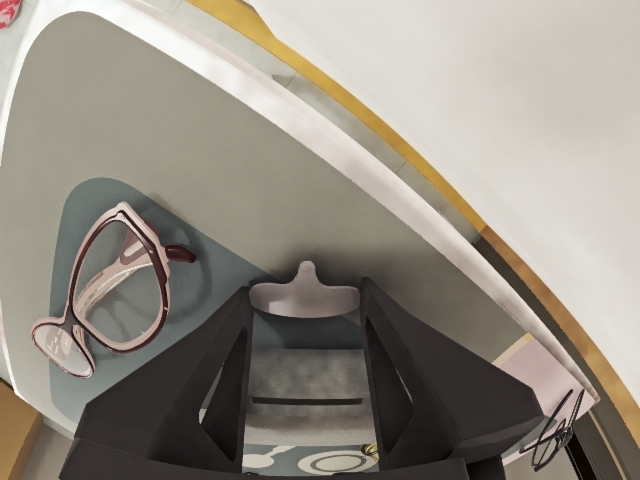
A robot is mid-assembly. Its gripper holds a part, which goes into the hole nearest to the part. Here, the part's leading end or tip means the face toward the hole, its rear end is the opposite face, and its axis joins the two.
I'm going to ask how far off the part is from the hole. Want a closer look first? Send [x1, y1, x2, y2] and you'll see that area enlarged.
[130, 200, 380, 450]
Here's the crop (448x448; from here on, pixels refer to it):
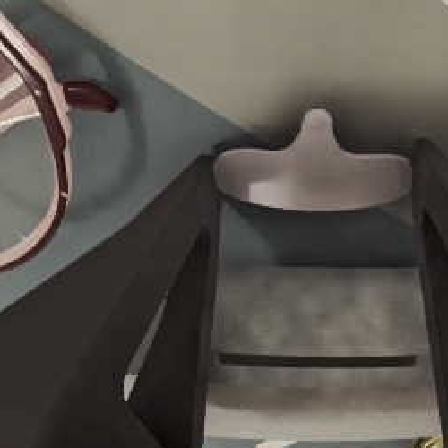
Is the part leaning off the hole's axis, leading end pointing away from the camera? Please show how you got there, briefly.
If it were straight, the part would be seen about 47° from end-on
It's seen about 43° from end-on
Its rear end leans 47 - 43 = 4° towards the camera, so its leading end points away from the camera
=> yes
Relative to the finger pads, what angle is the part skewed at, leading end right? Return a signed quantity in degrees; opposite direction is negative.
-5
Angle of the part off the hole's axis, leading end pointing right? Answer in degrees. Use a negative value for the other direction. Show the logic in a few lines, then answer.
Leading end at [310, 209]
20 mm back along its center line: [315, 140]
If it were straight, that would be at [314, 137]
The difference has a component of 1.7 px right
At about 4.99 px/mm, that's 1.7 / 4.99 = 0.3 mm
Its rear end leans asin(0.3 / 20) = 1° that way, so its leading end points left
=> -1
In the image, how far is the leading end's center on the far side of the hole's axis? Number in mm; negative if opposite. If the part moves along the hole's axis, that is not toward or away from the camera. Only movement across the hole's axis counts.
25.1
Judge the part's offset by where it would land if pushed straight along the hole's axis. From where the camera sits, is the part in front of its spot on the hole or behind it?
behind
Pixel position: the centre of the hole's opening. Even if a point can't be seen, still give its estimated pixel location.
[318, 362]
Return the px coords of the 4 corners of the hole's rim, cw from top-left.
[217, 352], [418, 355], [420, 366], [215, 363]
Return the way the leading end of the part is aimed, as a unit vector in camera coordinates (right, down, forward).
[-0.09, 0.84, 0.53]
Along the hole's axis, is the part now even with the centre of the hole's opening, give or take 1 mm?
no
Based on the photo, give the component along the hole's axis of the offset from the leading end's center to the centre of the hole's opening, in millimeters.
24.1 mm
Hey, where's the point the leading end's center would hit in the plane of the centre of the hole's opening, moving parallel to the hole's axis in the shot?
[307, 277]
